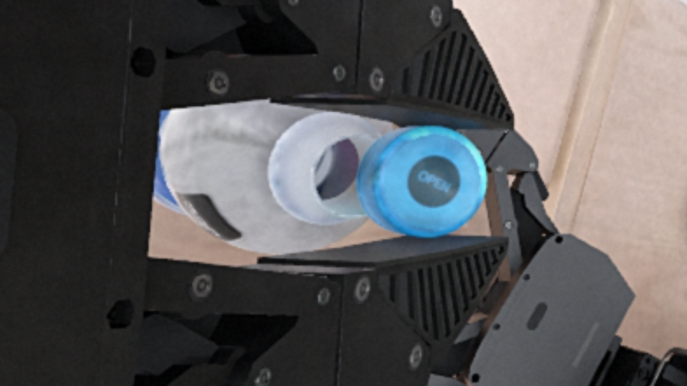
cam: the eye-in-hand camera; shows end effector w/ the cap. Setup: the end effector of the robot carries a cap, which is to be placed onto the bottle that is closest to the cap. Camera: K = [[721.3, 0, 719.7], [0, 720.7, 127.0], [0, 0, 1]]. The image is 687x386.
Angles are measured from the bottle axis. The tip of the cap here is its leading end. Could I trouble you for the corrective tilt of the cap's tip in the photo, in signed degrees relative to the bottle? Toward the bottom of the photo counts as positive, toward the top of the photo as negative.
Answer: -3.7°
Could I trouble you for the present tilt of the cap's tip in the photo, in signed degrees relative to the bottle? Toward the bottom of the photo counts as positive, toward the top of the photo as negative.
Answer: +3.7°
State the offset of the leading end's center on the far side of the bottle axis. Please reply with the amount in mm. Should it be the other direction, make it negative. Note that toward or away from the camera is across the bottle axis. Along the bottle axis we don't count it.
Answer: 13
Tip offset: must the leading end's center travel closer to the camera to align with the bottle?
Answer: yes
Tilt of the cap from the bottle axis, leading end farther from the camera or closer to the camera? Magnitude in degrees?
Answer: farther, 11.2°
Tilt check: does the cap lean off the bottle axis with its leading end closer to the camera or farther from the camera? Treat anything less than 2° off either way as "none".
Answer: farther
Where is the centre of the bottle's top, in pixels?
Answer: (355,175)
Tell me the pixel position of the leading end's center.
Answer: (414,180)
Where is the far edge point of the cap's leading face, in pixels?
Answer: (465,194)
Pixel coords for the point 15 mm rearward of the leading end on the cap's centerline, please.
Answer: (431,181)
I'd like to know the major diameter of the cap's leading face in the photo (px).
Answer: 113 px
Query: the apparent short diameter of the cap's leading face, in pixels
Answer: 107 px
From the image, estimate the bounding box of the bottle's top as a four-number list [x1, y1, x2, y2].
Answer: [307, 131, 399, 219]
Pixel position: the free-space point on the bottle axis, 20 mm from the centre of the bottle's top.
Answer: (388,185)
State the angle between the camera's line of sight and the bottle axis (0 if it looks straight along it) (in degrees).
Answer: 24.2°
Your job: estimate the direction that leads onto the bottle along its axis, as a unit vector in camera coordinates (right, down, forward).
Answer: [-0.76, -0.09, 0.65]
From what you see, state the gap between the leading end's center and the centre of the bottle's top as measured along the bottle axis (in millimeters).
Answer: 8 mm
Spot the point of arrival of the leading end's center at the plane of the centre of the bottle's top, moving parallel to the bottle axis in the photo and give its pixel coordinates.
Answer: (401,176)
